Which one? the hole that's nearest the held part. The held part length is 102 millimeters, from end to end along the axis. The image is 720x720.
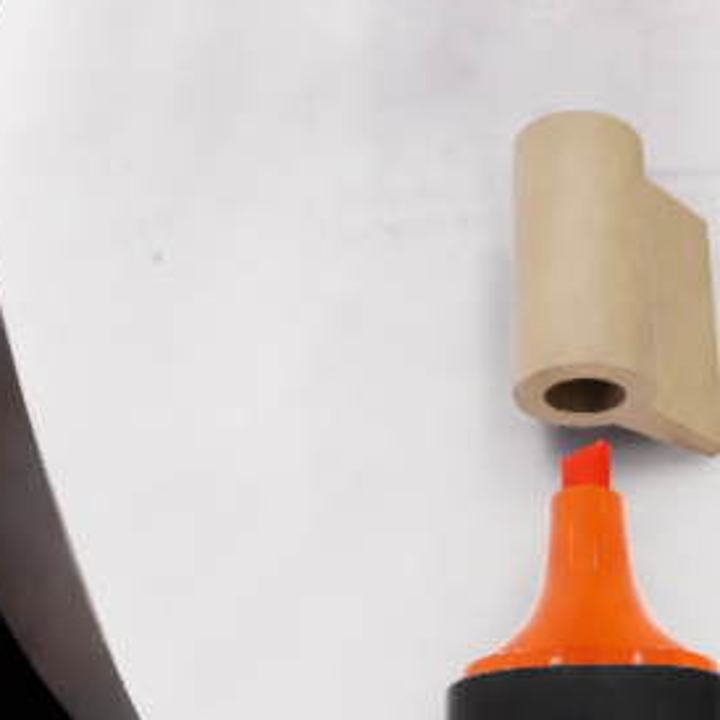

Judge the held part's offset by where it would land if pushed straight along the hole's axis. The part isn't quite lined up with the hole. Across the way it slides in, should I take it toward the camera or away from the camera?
away
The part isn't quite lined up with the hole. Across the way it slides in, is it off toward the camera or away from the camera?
toward
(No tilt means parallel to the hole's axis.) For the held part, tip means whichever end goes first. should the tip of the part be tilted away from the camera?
no
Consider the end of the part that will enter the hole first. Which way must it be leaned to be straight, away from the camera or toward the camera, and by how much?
Toward the camera, 6.4°
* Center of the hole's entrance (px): (585, 396)
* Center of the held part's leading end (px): (587, 445)
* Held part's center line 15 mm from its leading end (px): (590, 574)
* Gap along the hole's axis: 9.0 mm
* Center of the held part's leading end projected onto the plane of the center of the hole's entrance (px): (584, 369)
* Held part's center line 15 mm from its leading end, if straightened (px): (590, 581)
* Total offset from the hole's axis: 6.4 mm
